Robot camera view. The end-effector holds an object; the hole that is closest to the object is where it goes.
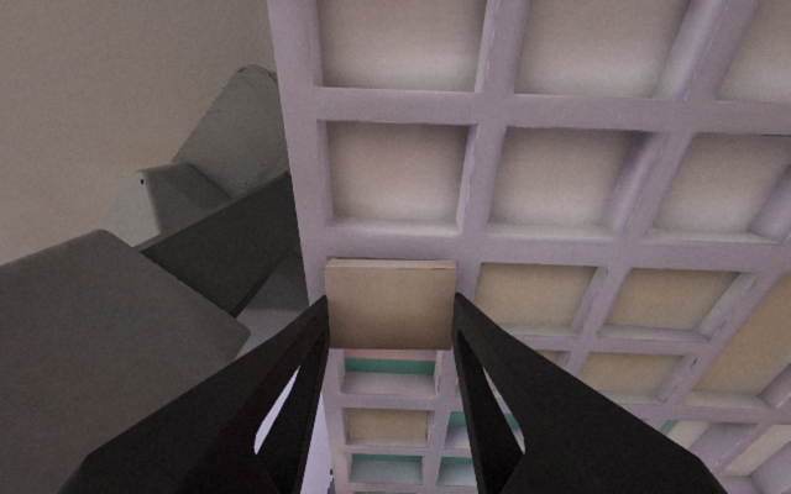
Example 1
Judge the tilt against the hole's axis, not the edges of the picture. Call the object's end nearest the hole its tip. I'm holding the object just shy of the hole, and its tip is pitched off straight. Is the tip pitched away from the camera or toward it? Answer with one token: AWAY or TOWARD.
AWAY
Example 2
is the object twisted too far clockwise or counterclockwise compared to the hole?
counterclockwise
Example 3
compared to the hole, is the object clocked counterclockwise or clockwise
counterclockwise
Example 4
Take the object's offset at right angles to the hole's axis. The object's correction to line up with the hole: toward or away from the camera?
Away
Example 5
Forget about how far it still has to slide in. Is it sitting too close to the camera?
Yes
